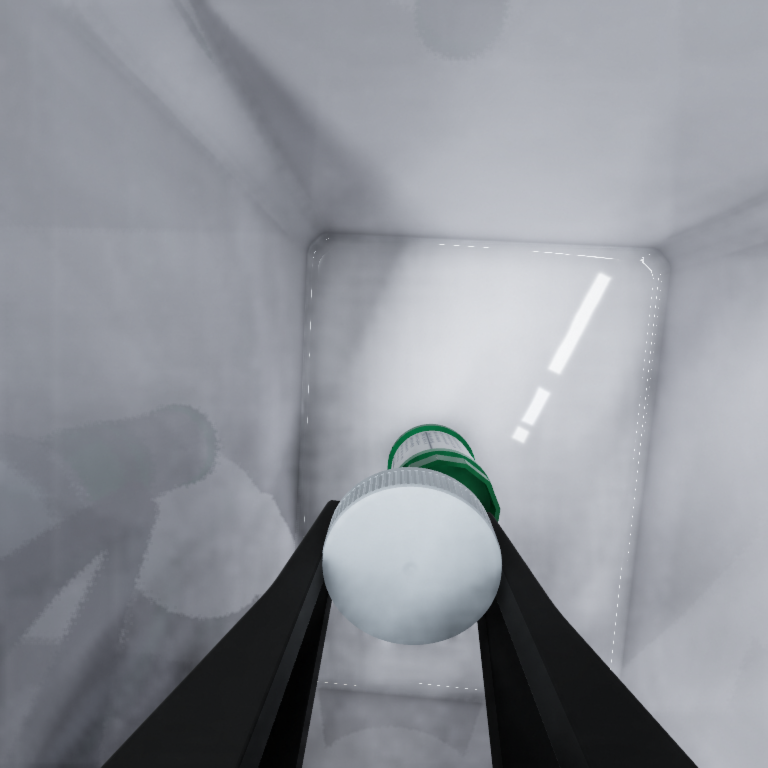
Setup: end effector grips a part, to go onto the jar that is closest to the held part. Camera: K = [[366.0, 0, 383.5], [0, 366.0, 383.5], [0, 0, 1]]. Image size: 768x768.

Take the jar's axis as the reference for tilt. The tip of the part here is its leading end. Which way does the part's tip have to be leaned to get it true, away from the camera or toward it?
Away

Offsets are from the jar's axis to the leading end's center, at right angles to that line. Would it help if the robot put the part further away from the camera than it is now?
Yes

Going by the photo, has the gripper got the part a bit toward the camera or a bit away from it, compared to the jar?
A bit toward the camera, 5.3 mm.

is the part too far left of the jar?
yes
